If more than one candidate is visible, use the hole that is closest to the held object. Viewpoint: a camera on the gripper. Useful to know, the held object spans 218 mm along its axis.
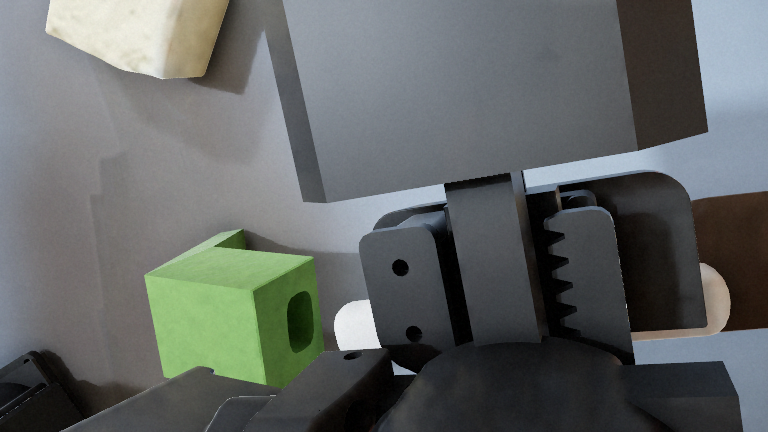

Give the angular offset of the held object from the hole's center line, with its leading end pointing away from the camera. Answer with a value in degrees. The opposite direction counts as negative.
-6
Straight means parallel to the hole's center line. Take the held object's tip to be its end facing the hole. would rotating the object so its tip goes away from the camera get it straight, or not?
yes
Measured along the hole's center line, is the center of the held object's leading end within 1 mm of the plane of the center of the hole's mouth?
no
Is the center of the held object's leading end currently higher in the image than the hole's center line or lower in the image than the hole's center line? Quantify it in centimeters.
0.18 cm lower
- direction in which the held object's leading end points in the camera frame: [-0.93, 0.15, 0.33]
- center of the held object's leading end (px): (337, 333)
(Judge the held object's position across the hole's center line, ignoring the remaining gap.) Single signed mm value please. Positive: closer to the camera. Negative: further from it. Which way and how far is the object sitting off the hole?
-6.8
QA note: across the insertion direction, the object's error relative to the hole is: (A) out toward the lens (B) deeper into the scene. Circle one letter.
B
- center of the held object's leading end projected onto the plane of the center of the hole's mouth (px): (311, 328)
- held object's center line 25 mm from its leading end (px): (407, 326)
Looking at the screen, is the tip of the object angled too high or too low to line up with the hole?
Too low
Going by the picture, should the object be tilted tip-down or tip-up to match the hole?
tip-up
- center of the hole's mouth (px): (300, 321)
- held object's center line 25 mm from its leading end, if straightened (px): (402, 344)
